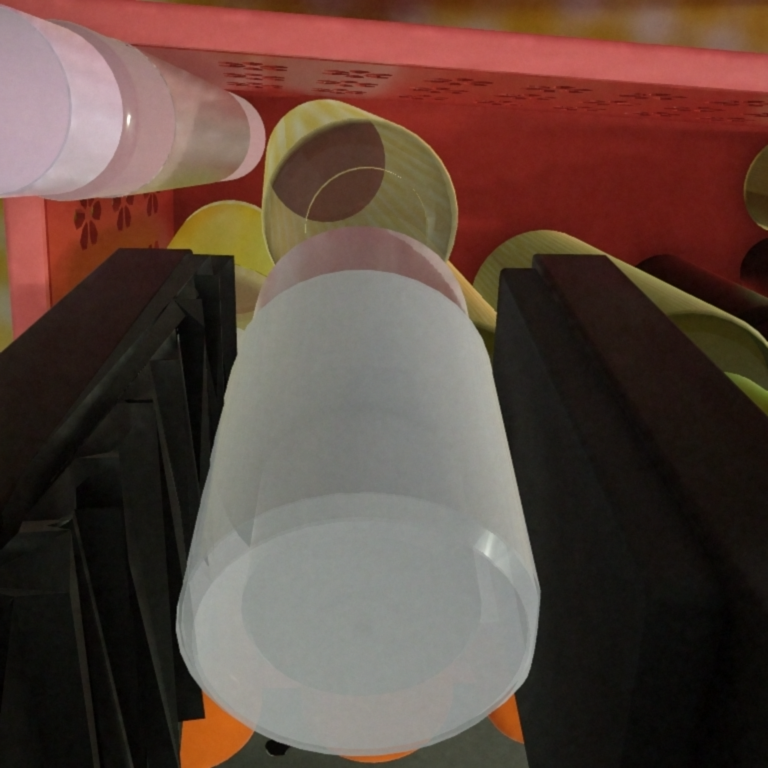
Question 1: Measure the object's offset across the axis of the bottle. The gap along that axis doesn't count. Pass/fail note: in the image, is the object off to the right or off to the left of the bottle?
Off to the left

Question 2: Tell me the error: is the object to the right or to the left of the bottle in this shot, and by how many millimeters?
To the left, 4.5 millimeters

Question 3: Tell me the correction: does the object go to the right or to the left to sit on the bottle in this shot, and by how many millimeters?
To the right, 4.5 millimeters

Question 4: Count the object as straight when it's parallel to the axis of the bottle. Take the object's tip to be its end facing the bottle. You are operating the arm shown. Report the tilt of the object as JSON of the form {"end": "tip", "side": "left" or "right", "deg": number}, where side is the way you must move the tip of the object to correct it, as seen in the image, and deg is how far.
{"end": "tip", "side": "left", "deg": 6}

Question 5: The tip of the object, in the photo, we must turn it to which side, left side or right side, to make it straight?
left

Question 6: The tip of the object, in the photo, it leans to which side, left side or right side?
right

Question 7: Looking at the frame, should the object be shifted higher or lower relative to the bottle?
Higher

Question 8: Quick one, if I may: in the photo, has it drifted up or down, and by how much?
Down, 4.0 mm

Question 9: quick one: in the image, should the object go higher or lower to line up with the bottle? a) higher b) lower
a

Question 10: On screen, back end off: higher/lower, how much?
Lower, 11°
